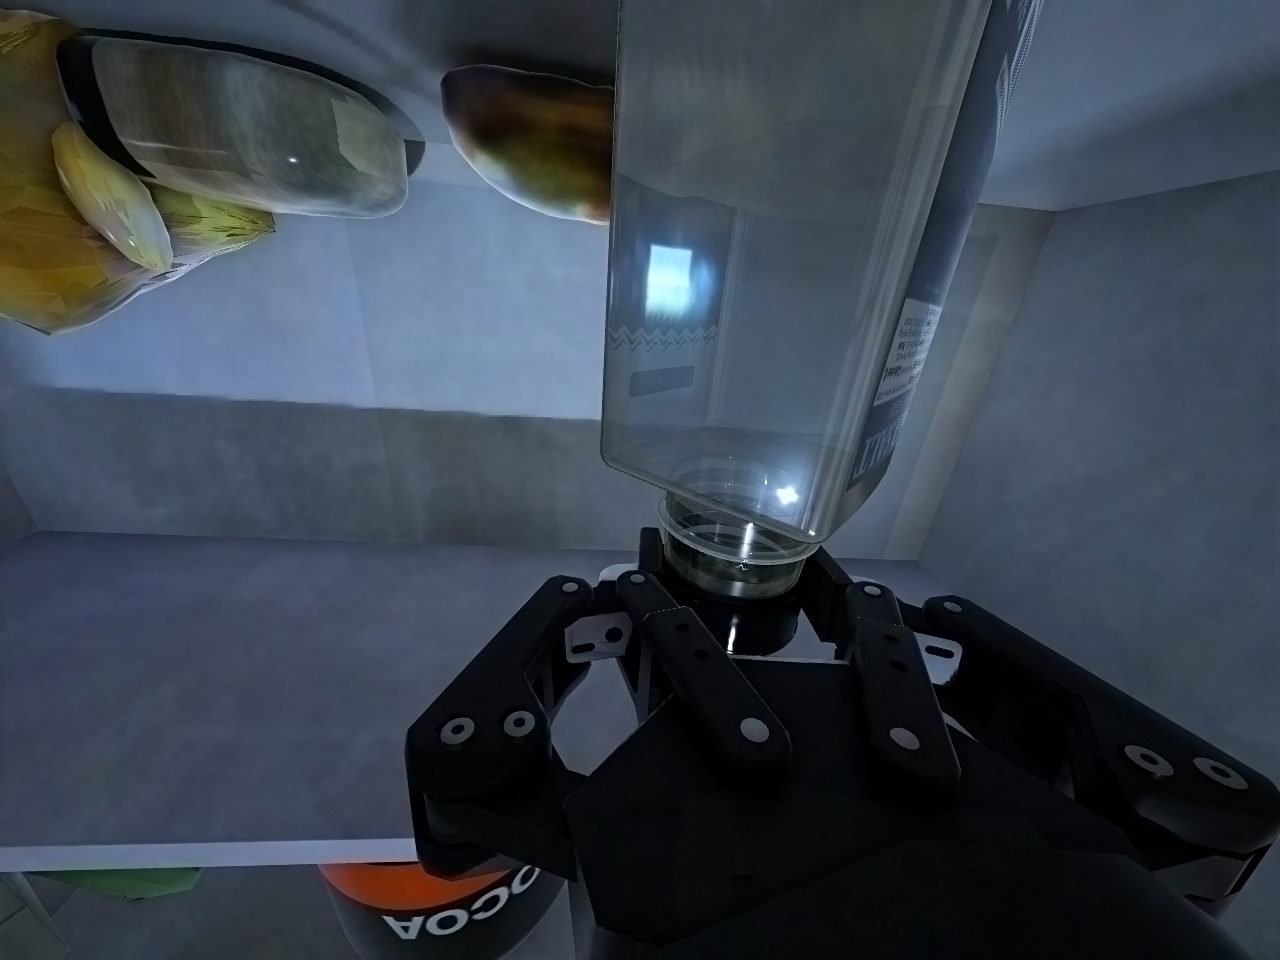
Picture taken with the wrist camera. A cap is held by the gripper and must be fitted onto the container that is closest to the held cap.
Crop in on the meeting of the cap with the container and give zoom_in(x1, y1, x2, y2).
zoom_in(600, 410, 860, 670)
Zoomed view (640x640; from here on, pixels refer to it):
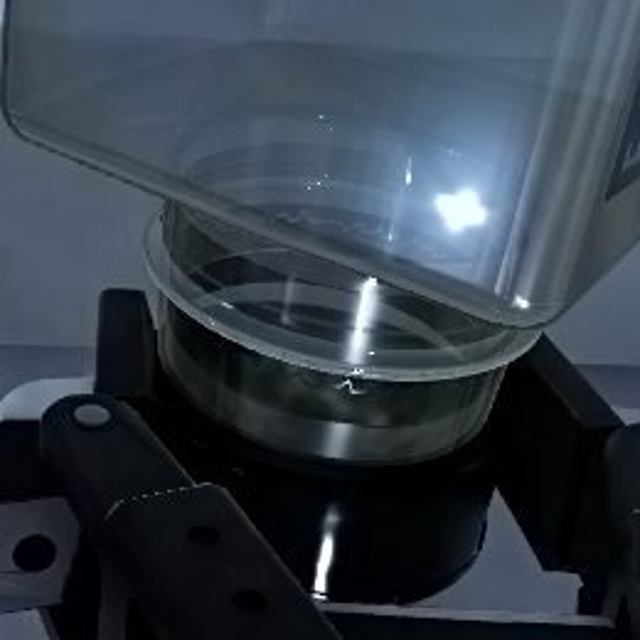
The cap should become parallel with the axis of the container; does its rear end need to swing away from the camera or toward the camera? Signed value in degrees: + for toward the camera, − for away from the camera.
-5
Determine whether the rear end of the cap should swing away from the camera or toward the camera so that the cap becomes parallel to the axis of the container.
away
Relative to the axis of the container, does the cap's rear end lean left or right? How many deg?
right, 1°
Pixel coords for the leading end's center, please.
(317, 379)
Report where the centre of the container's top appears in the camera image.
(319, 359)
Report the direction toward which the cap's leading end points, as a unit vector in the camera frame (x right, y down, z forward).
[0.08, -0.95, -0.31]
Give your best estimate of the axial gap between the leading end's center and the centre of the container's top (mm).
4 mm
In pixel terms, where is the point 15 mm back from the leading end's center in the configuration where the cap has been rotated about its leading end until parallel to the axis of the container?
(301, 459)
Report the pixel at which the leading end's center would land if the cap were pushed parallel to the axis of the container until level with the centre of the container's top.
(321, 359)
